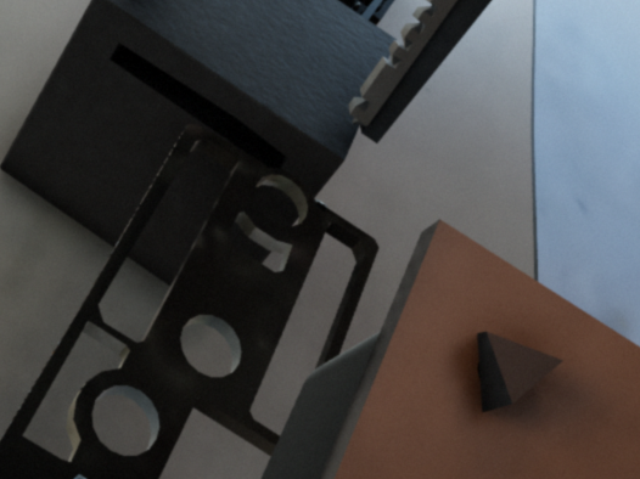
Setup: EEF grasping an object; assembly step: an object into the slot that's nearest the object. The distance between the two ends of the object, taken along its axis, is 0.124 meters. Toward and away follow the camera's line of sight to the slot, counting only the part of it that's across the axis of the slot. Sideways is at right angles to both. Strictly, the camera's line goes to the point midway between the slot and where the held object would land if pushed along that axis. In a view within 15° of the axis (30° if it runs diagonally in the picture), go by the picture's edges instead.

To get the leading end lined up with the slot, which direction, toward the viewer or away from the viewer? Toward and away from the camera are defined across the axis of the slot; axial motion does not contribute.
Away

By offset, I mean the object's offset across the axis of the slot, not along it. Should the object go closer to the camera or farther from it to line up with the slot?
Farther

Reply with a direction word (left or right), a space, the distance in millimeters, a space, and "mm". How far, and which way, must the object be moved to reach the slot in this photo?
left 20.1 mm

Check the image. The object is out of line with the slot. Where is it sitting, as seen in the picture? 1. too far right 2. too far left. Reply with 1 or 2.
1

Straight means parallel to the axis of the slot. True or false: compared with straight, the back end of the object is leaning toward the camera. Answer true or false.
false
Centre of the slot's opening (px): [199, 106]
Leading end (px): [285, 177]
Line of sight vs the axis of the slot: 36 deg
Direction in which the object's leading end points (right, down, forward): [0.38, -0.58, 0.72]
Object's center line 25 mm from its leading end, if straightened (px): [240, 264]
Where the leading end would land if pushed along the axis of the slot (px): [314, 118]
